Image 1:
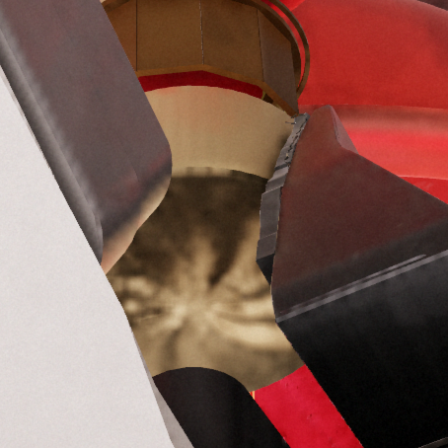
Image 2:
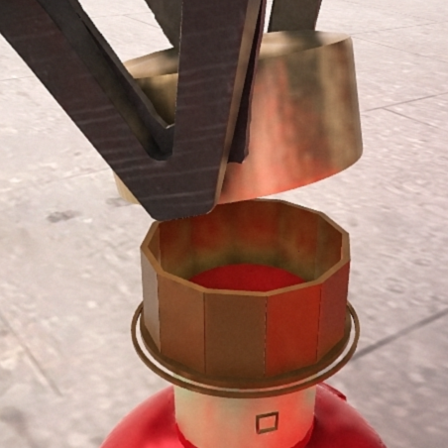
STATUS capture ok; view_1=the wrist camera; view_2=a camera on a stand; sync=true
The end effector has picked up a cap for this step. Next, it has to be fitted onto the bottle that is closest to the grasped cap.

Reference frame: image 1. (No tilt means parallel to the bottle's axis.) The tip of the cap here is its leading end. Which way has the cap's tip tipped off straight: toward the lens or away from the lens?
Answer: Away from the lens, by 14°.
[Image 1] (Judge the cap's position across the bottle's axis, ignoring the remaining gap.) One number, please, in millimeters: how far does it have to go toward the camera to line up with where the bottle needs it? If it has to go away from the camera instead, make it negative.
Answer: -2.4 mm
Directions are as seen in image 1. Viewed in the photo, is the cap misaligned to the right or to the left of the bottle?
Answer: Right
